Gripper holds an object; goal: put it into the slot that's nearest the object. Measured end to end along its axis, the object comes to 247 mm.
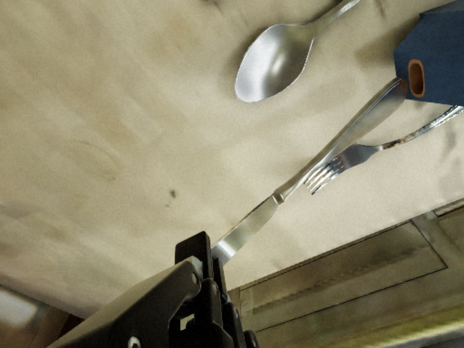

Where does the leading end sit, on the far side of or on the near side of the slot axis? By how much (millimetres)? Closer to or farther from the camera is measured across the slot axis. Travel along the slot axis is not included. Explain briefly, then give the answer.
Leading end at (405, 85), slot at (416, 79)
Gap along the axis ≈ 4.0 mm
Pushed straight in, it lands at (408, 81)
Its miss has a component of 5.8 px to the far side
Scale that way ≈ 1.22 px/mm
Offset = 5.8 / 1.22 = 4.8 mm
Answer: far side, 4.8 mm
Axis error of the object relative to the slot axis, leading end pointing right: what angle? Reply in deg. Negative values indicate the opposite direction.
7
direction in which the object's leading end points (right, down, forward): [0.75, -0.65, 0.11]
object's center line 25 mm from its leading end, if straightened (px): (382, 111)
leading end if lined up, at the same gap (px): (413, 83)
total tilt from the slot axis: 7 deg
